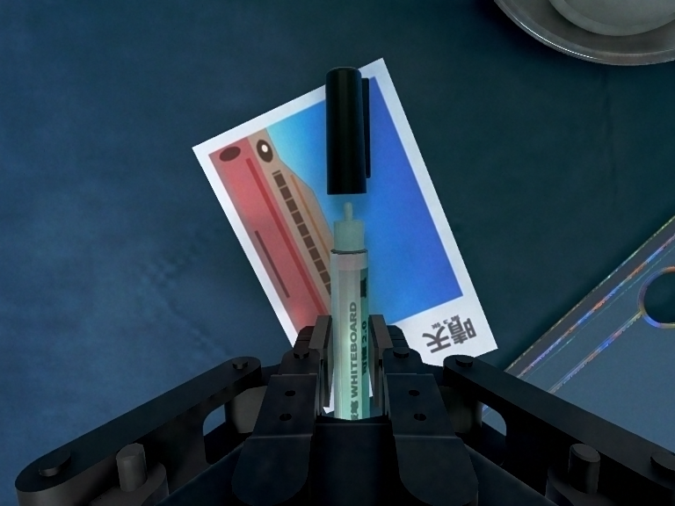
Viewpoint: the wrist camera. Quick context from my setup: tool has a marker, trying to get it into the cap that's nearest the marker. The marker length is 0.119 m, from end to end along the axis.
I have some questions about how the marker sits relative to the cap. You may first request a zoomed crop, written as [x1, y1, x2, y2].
[280, 160, 430, 310]
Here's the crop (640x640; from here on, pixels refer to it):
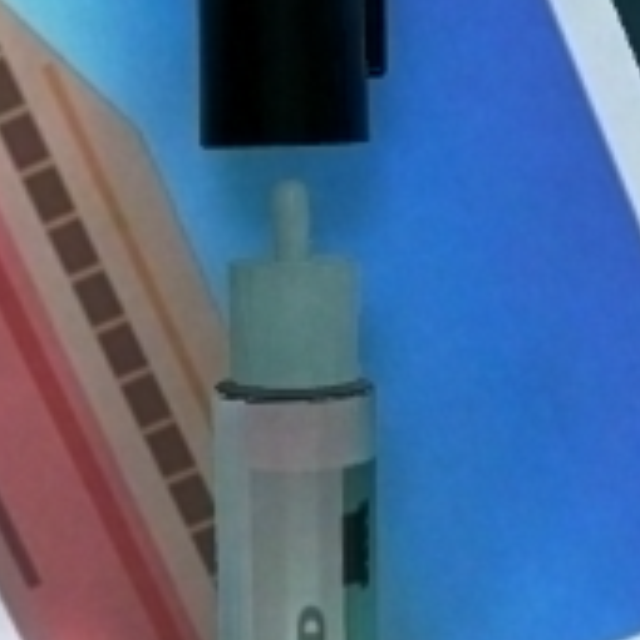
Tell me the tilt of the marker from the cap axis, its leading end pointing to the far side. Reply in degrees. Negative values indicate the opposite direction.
0
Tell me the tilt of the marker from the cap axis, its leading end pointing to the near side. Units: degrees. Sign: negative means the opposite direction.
0
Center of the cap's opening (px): (285, 145)
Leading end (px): (290, 178)
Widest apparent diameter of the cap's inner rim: 146 px
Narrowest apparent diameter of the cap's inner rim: 4 px
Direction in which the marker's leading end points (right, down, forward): [-0.02, -0.98, -0.18]
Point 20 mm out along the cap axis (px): (291, 351)
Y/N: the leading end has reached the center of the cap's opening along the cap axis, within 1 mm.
No
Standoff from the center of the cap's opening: 3.1 mm
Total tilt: 1°
